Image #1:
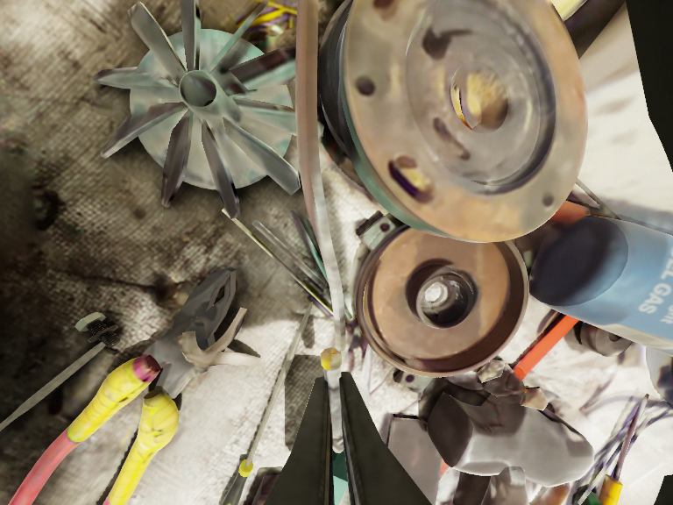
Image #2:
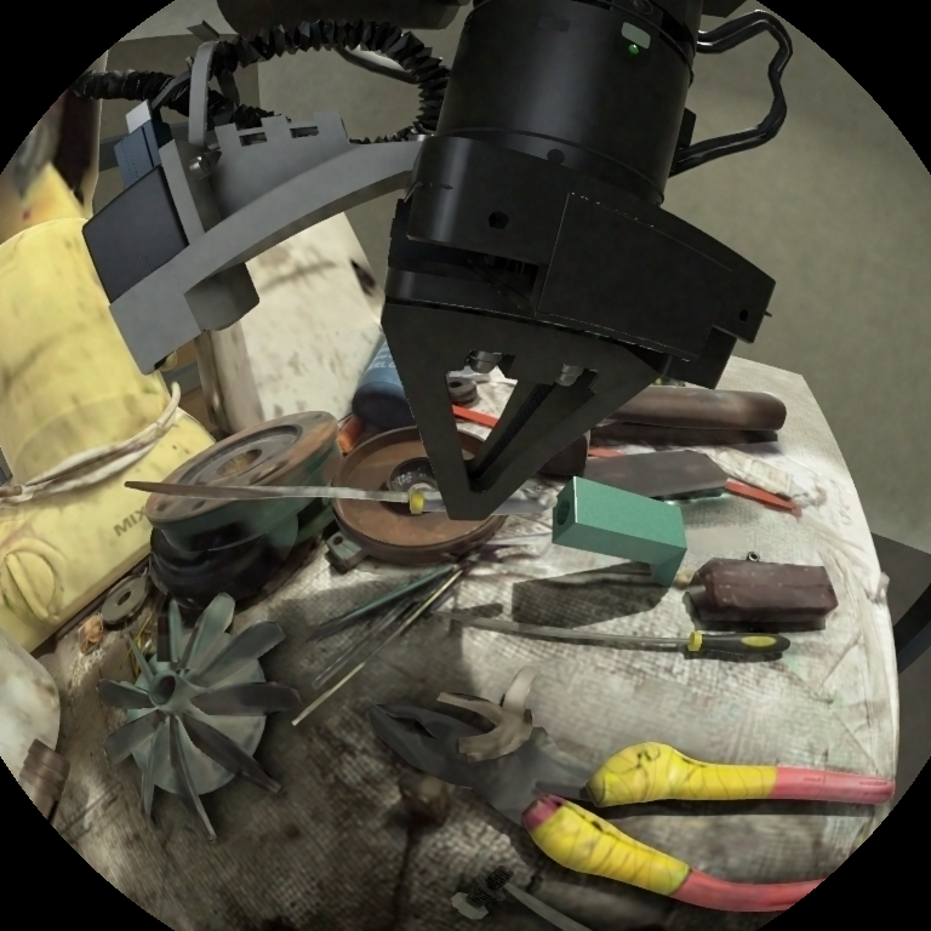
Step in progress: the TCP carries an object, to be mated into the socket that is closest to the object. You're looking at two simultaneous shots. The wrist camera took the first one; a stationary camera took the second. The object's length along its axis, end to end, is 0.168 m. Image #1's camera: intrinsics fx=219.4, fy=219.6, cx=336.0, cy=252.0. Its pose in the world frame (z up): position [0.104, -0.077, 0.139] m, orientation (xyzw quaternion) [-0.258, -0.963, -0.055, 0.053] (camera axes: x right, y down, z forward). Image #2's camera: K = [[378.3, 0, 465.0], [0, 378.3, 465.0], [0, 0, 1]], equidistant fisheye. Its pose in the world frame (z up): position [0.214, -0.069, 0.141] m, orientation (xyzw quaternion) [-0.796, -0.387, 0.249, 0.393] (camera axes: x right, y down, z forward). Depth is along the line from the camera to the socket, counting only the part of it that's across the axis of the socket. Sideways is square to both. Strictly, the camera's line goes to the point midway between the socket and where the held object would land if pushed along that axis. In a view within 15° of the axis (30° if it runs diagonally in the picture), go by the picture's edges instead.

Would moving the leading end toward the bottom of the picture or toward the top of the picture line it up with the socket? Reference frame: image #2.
Down

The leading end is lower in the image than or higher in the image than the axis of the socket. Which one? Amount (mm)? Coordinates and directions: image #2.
Higher, 3.4 mm

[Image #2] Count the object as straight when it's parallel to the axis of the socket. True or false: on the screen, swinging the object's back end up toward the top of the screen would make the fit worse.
False

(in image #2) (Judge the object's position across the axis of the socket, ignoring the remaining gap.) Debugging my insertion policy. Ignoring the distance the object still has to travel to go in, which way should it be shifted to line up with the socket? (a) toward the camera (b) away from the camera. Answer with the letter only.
a

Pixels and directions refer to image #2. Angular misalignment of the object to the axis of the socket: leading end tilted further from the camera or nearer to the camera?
Further

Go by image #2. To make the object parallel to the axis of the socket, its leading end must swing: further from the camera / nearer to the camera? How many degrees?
Nearer, 6°

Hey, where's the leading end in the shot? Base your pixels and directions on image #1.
(338, 448)

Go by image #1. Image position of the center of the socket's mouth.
(330, 446)

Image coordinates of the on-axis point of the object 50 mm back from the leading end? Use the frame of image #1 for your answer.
(331, 365)

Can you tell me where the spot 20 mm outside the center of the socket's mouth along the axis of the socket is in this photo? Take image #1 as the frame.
(337, 423)

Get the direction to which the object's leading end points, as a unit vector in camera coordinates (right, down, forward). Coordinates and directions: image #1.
[0.06, 0.94, 0.34]

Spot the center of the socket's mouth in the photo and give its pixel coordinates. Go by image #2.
(563, 512)

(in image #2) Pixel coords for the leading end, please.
(555, 501)

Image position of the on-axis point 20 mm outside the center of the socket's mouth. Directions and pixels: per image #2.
(514, 500)

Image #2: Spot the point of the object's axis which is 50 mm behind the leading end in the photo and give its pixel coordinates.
(424, 500)

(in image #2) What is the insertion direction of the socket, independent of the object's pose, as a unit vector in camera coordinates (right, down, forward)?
[0.96, 0.26, 0.14]

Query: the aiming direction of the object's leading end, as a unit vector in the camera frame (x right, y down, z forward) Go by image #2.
[0.97, 0.03, 0.25]

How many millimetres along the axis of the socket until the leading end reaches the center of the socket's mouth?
3.7 mm

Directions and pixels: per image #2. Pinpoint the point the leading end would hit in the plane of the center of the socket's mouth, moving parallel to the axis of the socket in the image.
(564, 503)

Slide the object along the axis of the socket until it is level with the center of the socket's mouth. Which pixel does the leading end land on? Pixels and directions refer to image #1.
(337, 452)
